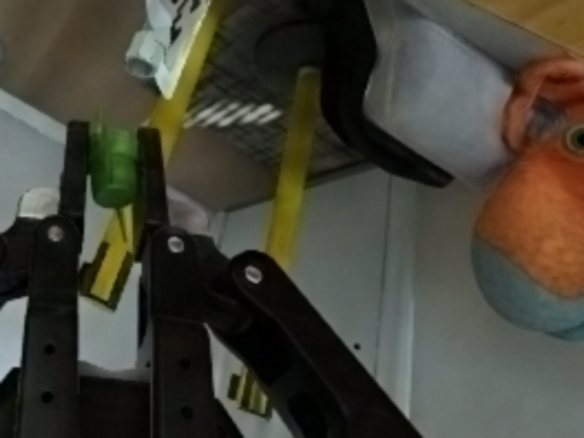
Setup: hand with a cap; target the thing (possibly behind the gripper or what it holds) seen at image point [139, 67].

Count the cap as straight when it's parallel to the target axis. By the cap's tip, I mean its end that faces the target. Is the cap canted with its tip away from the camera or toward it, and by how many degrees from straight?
Tip away from the camera, 11°

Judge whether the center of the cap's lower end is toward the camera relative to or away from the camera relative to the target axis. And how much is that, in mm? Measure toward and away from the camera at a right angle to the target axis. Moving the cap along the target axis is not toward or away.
away, 4 mm

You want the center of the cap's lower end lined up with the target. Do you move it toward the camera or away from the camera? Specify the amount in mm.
toward, 4 mm

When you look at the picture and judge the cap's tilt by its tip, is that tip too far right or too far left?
The tip is too far left.

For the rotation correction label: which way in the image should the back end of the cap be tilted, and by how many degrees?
Left, 22°

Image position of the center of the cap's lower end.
(110, 144)

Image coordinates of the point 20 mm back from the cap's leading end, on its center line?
(115, 199)

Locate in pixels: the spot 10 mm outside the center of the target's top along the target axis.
(130, 89)

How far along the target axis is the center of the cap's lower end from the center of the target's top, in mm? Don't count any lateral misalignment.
30 mm

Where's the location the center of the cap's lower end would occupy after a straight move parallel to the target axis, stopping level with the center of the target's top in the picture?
(139, 74)

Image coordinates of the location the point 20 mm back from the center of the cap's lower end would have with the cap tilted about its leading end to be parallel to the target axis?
(88, 198)

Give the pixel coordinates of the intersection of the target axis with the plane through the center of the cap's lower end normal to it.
(110, 138)
